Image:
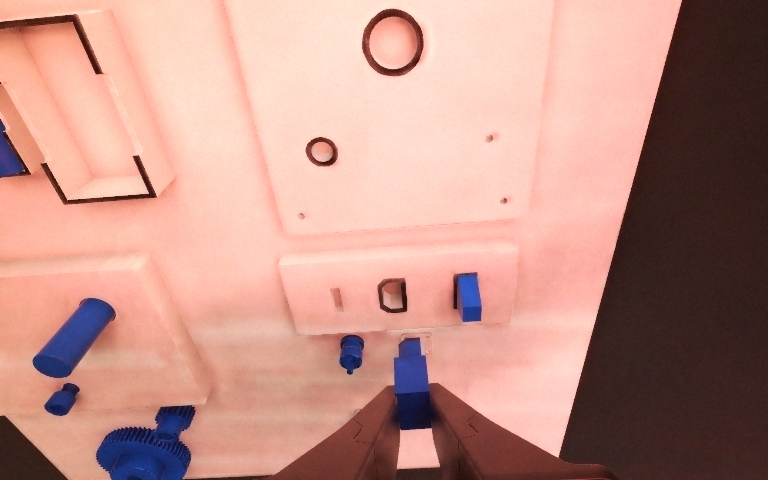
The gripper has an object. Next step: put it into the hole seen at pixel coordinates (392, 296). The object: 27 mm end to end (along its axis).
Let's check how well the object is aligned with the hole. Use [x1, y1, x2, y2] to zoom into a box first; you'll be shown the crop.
[280, 170, 550, 440]
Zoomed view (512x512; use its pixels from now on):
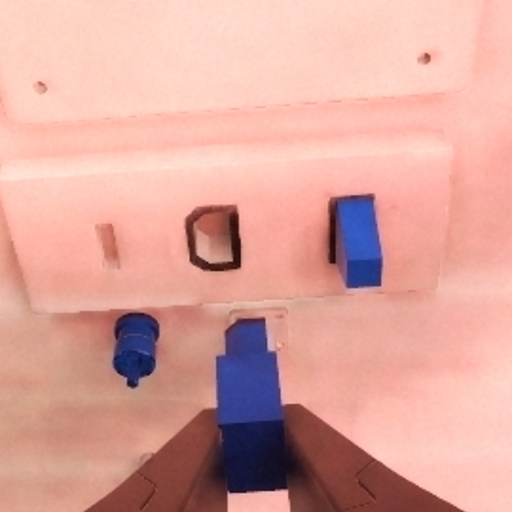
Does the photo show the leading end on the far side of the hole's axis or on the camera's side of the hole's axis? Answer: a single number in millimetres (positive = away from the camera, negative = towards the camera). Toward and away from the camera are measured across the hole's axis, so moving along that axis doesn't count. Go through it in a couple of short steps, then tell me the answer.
Leading end at [247, 347], hole at [212, 239]
Gap along the axis ≈ 45.6 mm
Pushed straight in, it lands at [238, 212]
Its miss has a component of 25.9 px towards the camera
Scale that way ≈ 2.87 px/mm
Offset = 25.9 / 2.87 = 9.0 mm
Answer: -9.0
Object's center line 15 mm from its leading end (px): [251, 405]
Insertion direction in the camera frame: [0.00, -0.56, 0.83]
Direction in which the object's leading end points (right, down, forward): [0.00, -0.54, 0.84]
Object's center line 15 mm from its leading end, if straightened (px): [251, 406]
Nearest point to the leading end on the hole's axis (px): [216, 376]
